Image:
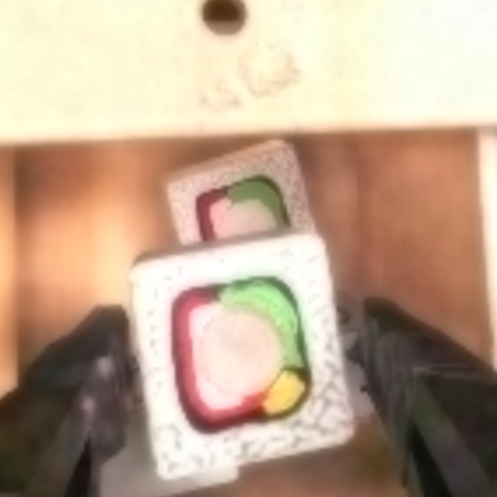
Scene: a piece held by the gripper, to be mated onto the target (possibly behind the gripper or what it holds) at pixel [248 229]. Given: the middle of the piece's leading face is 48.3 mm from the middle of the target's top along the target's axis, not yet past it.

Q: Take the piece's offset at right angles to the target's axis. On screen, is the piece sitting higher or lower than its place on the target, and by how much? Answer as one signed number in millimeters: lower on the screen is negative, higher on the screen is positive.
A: -12.5 mm
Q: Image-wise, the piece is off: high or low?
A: Low
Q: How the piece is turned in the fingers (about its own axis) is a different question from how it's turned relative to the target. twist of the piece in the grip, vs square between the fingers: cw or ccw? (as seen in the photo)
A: ccw
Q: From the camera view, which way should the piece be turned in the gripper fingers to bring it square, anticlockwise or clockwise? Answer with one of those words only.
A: clockwise
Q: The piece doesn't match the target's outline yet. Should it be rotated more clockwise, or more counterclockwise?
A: It should be rotated more counterclockwise.
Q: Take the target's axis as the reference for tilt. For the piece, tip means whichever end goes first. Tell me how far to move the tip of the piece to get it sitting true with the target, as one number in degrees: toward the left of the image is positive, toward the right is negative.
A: 4°
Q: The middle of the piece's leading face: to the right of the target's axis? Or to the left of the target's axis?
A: Left
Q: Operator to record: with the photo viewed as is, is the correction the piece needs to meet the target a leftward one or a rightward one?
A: Rightward
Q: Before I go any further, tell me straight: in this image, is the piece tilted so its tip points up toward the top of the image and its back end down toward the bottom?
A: No
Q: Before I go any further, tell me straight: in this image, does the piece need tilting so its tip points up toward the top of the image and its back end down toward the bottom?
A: Yes
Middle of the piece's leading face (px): [232, 330]
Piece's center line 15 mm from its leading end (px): [238, 343]
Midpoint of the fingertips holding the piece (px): [238, 325]
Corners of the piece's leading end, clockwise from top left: [131, 253], [303, 223], [336, 410], [155, 445]
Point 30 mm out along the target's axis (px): [269, 250]
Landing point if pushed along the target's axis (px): [205, 278]
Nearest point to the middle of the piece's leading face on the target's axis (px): [286, 266]
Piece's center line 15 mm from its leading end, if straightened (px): [243, 353]
